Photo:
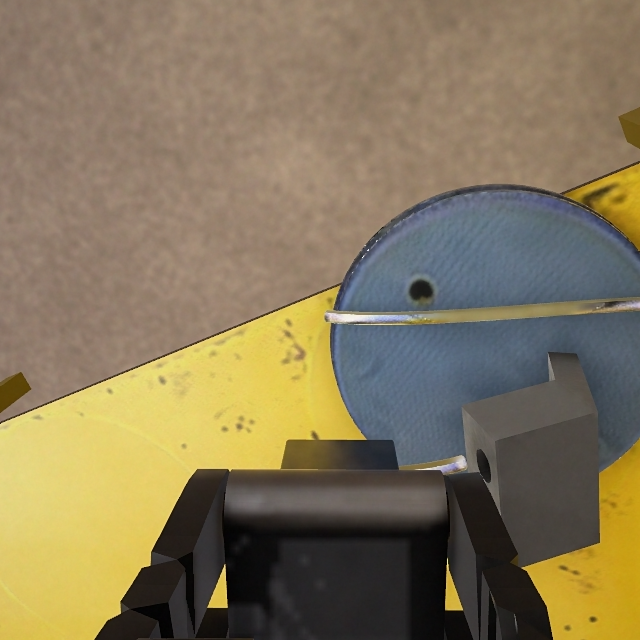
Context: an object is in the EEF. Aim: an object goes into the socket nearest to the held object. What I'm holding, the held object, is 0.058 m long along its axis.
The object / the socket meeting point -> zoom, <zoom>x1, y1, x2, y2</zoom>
<zoom>390, 410, 500, 520</zoom>
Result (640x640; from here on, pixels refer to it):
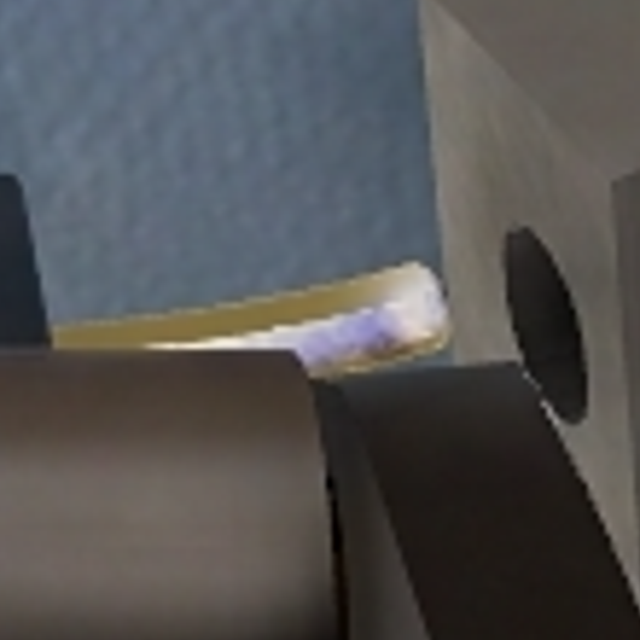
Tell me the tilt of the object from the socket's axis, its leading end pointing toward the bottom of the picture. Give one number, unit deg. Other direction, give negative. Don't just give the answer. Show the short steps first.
Leading end at (443, 305)
10 mm back along its center line: (195, 337)
If it were straight, that would be at (204, 373)
The difference has a component of 37.5 px toward the top of the picture
At about 26.59 px/mm, that's 37.5 / 26.59 = 1.4 mm
Its rear end leans asin(1.4 / 10) = 8° that way, so its leading end points toward the bottom of the picture
Answer: 8
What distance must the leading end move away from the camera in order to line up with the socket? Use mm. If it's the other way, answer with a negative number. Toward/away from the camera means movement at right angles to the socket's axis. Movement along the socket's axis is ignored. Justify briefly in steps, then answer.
Leading end at (443, 305), socket at (544, 324)
Gap along the axis ≈ 3.0 mm
Pushed straight in, it lands at (514, 285)
Its miss has a component of 16.7 px further from the camera
Scale that way ≈ 8.41 px/mm
Offset = 16.7 / 8.41 = 2.0 mm
Answer: -2.0
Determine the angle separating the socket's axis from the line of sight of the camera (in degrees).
71
